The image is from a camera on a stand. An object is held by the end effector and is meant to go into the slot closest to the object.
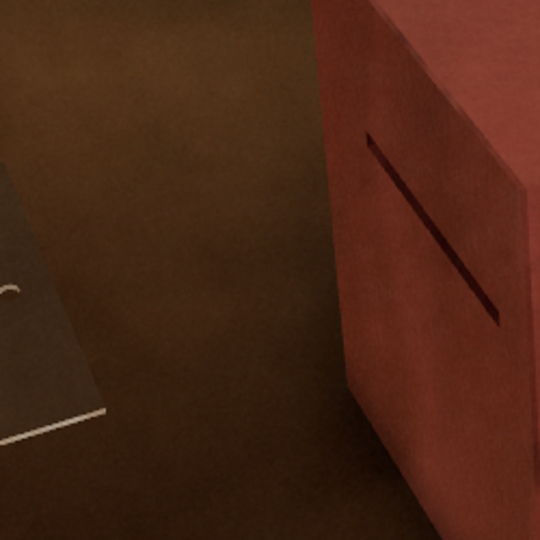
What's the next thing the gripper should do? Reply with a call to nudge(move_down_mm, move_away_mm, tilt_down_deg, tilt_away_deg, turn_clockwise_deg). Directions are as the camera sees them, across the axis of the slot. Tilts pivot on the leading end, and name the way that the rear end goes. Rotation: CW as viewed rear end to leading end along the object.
nudge(5.7, -40.2, -1, 0, -17)

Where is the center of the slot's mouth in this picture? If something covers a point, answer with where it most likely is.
(429, 224)

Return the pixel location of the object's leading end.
(53, 282)

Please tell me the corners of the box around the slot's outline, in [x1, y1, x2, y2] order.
[365, 129, 500, 329]

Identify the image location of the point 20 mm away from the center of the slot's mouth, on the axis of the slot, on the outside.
(293, 260)

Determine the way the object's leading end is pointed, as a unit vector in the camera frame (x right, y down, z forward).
[0.89, -0.26, 0.38]

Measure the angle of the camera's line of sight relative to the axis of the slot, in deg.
74.3

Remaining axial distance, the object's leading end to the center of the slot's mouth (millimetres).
47 mm

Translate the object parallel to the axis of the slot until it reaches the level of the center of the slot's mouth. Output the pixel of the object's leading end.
(351, 204)
